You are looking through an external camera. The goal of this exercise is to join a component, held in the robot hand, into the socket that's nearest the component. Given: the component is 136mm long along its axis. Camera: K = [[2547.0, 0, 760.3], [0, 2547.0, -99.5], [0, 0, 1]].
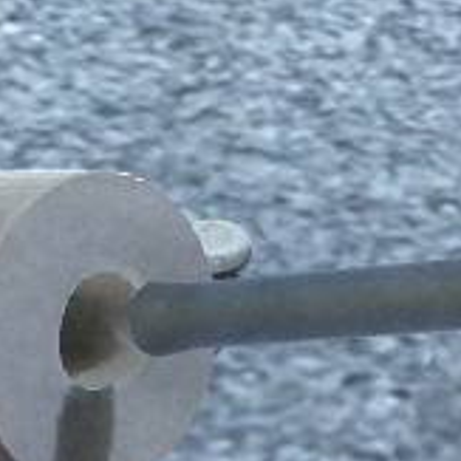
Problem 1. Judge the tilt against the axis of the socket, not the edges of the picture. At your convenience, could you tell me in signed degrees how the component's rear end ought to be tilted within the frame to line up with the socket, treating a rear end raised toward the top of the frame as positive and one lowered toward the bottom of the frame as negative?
-5.0°
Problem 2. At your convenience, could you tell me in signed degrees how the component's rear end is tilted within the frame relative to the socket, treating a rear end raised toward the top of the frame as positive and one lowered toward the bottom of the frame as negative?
+5.0°
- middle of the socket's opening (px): (102, 331)
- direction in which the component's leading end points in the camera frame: [-0.81, 0.16, 0.56]
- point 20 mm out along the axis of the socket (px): (358, 338)
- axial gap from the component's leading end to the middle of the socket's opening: 2 mm
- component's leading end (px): (123, 322)
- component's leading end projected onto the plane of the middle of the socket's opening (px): (97, 321)
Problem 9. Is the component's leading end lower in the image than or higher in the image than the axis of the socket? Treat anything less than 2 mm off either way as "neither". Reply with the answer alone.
neither
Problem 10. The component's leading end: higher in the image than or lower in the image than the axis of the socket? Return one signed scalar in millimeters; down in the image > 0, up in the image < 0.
-1
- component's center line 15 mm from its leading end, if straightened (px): (314, 327)
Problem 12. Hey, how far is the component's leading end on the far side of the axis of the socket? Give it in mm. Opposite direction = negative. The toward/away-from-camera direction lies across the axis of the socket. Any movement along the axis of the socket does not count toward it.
0
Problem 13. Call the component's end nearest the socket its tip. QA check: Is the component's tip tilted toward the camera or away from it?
The tip is tilted 2.1° away from the camera.
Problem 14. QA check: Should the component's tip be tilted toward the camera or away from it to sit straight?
The tip should be tilted 2.1° toward the camera.
